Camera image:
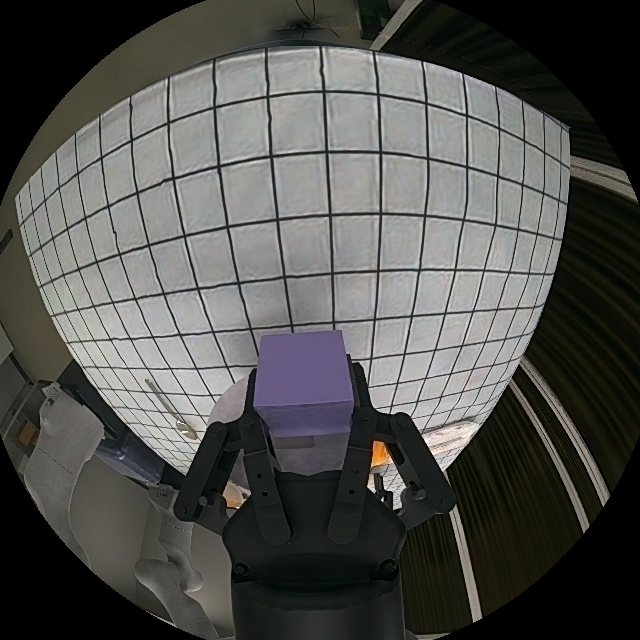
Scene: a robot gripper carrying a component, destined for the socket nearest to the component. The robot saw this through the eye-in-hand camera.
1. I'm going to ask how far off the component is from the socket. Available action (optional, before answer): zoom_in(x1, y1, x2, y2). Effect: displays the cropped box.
zoom_in(180, 250, 430, 500)
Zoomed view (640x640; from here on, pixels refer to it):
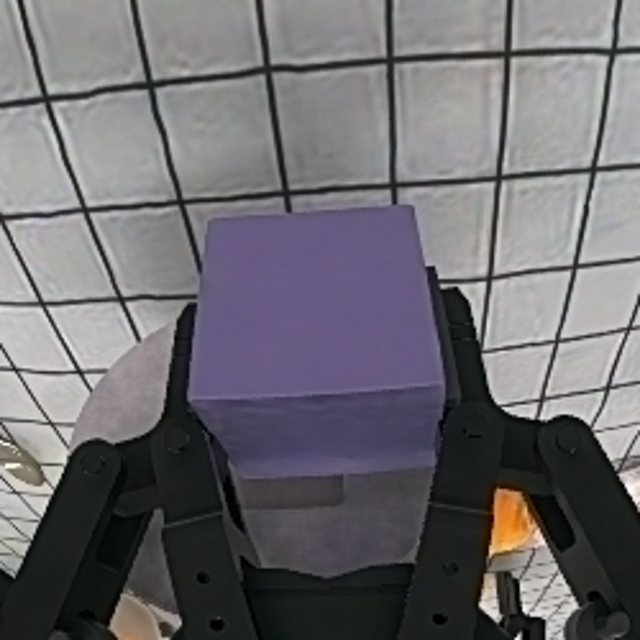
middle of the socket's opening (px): [249, 434]
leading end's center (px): [334, 396]
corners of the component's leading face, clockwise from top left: [246, 330], [417, 318], [438, 467], [240, 480]
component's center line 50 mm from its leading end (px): [315, 289]
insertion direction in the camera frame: [0.07, 0.83, 0.55]
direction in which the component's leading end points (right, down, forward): [0.05, 0.73, 0.69]
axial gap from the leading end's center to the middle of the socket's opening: 13.2 mm
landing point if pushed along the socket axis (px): [339, 422]
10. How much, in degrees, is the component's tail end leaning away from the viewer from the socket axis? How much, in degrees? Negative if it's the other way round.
-10
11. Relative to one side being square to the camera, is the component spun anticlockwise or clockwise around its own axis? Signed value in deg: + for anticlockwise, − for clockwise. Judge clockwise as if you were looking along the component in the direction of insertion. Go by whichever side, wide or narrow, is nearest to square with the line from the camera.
-7
